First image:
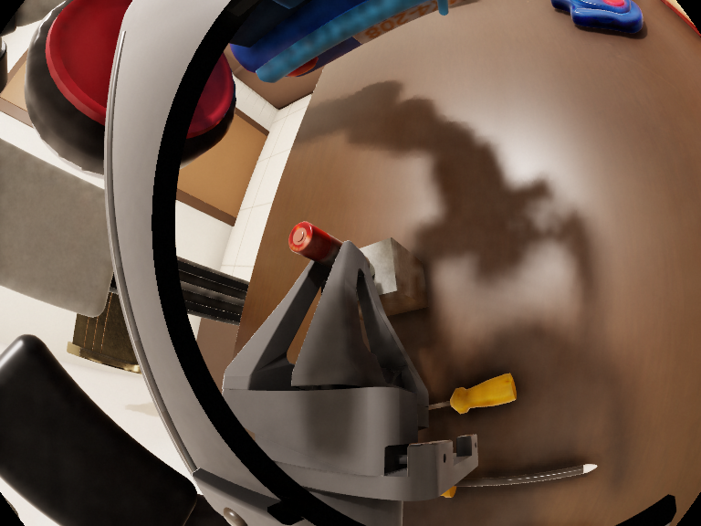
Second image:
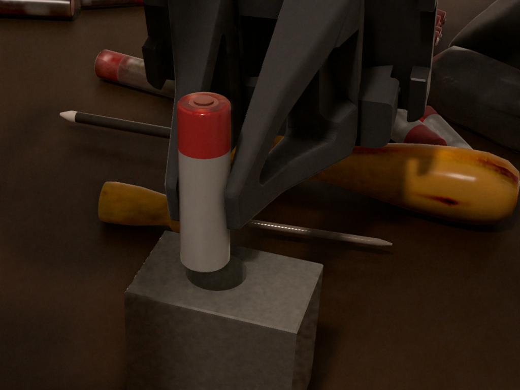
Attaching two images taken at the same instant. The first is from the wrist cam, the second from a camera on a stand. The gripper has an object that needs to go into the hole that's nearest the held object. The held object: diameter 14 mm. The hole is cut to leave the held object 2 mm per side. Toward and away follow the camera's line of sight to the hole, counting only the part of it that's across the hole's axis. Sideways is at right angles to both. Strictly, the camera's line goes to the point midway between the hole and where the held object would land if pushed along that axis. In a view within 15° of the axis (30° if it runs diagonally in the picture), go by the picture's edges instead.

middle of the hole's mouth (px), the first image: (361, 275)
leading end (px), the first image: (359, 267)
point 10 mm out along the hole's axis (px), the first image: (351, 270)
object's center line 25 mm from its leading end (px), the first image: (332, 253)
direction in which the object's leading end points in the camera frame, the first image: [0.54, 0.27, 0.80]
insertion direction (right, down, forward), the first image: [0.58, 0.31, 0.76]
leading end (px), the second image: (205, 259)
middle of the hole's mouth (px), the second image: (216, 271)
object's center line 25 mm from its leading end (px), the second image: (204, 183)
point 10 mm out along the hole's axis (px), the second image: (217, 243)
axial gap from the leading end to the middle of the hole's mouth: 5.7 mm
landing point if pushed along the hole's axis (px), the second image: (204, 275)
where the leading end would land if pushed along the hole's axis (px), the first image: (364, 269)

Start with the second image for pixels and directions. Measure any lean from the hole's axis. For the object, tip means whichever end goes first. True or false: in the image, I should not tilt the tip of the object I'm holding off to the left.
False

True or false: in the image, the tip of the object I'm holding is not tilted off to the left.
True

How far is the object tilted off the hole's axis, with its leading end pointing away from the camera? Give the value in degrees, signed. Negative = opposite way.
-4

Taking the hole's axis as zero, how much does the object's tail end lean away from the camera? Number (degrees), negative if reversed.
+4

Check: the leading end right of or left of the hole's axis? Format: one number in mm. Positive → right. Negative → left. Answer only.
-3.4

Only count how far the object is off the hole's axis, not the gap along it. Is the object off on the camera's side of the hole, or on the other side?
the camera's side

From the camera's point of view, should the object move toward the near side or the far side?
Toward the far side.

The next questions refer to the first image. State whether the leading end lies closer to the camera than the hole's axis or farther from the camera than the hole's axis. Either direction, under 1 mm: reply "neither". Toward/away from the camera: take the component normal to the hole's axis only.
neither
